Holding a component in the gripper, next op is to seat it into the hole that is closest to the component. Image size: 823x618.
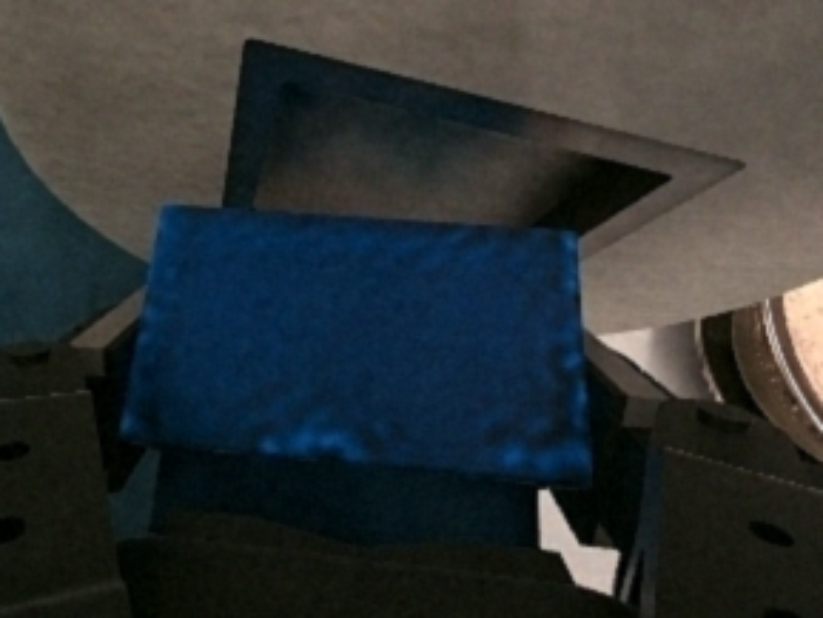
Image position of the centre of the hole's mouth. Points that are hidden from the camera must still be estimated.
(410, 220)

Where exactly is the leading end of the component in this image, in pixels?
(351, 287)

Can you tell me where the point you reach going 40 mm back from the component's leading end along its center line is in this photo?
(337, 495)

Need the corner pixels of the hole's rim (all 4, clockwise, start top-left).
(283, 79), (676, 176), (482, 299), (242, 247)

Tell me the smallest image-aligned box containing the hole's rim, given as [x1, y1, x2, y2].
[242, 79, 676, 299]

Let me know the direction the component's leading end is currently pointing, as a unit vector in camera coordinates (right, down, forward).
[0.10, -0.94, 0.32]

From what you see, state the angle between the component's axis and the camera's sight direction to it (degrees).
70 deg

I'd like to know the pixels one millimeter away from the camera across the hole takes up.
2.3

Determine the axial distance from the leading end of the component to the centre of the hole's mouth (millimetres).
16.1 mm

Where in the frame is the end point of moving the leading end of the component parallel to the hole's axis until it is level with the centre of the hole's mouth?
(360, 217)

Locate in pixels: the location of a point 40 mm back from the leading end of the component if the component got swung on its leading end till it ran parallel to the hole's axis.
(324, 493)

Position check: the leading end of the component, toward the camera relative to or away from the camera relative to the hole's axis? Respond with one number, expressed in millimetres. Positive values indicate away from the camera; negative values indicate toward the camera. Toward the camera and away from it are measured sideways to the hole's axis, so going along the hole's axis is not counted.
0.8

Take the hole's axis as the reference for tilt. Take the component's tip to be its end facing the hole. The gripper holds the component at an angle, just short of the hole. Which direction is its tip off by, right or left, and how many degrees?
Left, 3 degrees

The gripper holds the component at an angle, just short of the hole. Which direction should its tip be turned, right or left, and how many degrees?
Right, 3 degrees

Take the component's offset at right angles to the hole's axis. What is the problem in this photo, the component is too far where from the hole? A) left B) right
A

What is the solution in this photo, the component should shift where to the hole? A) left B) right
B

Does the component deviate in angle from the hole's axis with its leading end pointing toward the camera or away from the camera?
toward

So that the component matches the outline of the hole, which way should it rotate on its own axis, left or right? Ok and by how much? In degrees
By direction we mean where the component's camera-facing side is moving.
right, 12 deg
